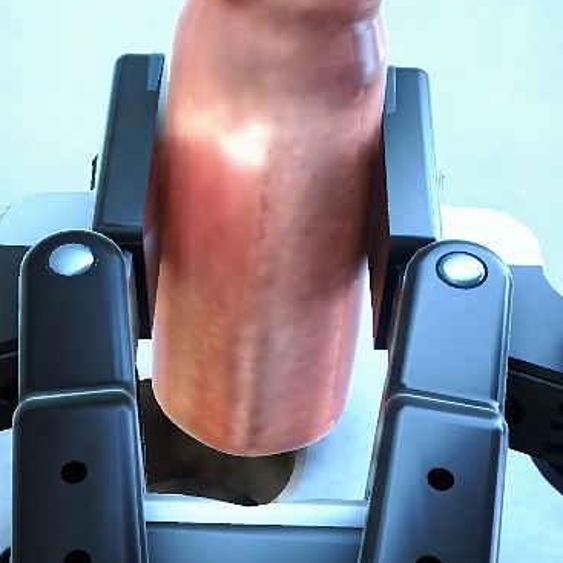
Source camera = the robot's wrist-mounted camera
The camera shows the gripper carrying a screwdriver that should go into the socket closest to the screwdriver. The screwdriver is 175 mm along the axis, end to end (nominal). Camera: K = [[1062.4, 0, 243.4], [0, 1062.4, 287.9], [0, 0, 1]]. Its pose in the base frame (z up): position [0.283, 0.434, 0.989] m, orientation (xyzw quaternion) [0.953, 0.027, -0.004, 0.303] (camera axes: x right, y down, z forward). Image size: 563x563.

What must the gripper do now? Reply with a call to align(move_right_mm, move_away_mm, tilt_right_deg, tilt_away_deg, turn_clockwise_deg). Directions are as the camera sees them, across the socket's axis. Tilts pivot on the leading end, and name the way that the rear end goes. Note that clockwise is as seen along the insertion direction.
align(-10.0, -6.4, -1, 0, 0)

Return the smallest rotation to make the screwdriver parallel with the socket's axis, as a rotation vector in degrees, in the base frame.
[0, 0, 1]

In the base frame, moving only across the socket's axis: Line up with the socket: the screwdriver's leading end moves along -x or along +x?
-x

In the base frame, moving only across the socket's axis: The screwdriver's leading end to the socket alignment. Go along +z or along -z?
+z

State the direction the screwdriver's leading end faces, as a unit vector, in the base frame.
[-0.02, -1.00, 0.00]

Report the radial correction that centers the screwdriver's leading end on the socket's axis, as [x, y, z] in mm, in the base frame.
[-9.9, 0.0, 6.5]

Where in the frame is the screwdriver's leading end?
[250, 397]

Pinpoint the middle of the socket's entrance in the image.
[188, 442]

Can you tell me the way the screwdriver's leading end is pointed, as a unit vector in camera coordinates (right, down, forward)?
[-0.06, 0.82, 0.58]

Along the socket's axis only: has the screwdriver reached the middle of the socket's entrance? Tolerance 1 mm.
No

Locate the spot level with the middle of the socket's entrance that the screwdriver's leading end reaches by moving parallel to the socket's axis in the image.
[249, 419]
